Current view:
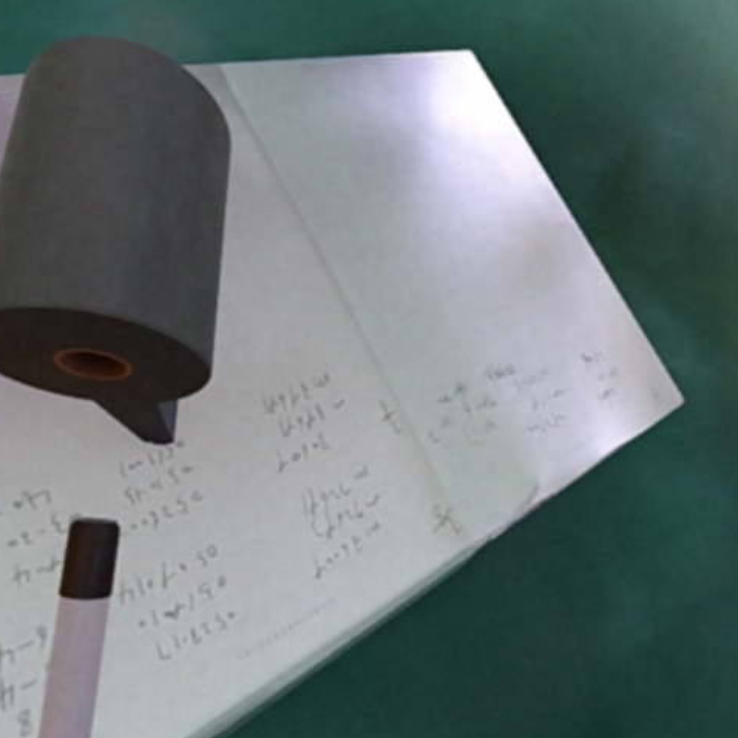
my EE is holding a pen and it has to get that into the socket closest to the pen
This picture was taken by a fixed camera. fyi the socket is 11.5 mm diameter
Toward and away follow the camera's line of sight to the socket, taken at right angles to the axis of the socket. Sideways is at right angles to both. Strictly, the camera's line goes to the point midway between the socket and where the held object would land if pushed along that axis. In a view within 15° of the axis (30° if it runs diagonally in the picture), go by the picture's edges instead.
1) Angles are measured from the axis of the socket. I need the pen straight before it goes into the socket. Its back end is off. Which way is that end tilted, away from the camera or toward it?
Away from the camera.
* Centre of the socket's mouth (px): (93, 365)
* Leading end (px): (96, 520)
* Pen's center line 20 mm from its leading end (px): (78, 643)
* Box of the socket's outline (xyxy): [59, 351, 126, 377]
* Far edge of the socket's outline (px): (92, 376)
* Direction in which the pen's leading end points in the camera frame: [0.10, -0.99, 0.11]
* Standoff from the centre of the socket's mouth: 28 mm
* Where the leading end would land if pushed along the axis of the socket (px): (118, 368)
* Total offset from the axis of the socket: 4 mm
